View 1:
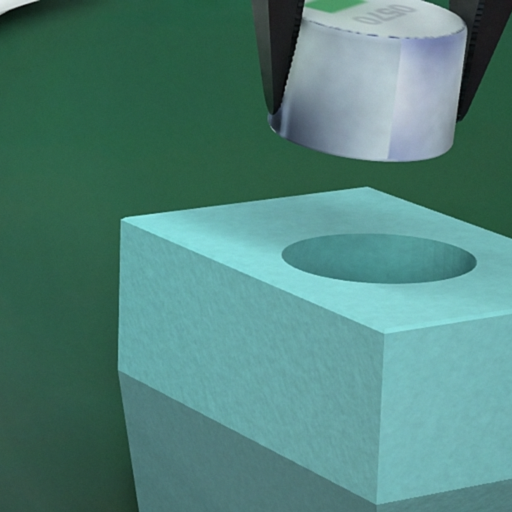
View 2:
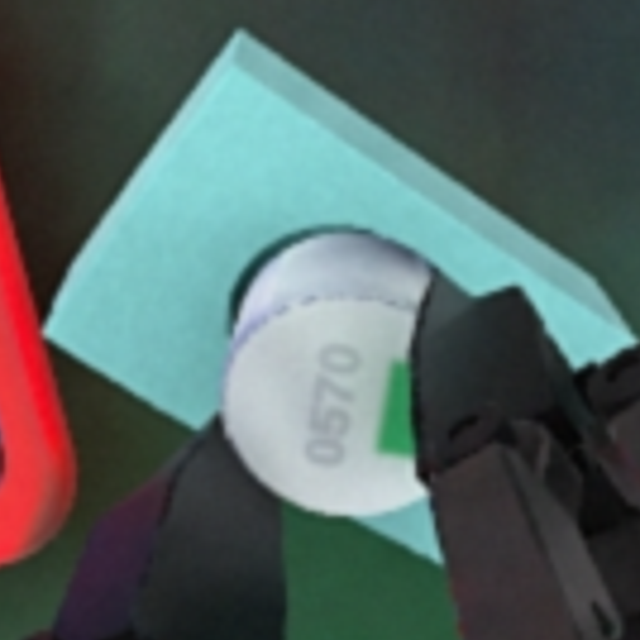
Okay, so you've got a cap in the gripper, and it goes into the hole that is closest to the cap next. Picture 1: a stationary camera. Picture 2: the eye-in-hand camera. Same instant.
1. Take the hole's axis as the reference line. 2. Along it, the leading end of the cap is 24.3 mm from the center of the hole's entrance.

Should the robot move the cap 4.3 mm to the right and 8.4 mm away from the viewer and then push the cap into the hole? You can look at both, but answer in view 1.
Not yet. Swing the cap's rear end 5° to the left and 4° away from the viewer, pivoting on its leading end. Then make that move, and push it straight in.
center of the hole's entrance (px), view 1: (379, 257)
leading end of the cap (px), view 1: (359, 132)
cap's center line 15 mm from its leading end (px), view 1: (371, 49)
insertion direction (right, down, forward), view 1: [-0.01, 0.96, 0.28]
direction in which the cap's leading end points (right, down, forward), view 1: [-0.10, 0.93, 0.36]
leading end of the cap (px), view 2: (352, 339)
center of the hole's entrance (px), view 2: (332, 324)
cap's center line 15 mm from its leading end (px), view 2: (348, 388)
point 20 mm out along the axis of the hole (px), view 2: (340, 382)
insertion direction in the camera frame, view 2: [-0.16, -0.22, 0.96]
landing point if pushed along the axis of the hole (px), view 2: (342, 271)
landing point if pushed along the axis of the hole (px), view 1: (353, 268)
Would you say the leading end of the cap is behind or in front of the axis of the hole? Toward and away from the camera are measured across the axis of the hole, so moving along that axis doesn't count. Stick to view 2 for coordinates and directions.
in front
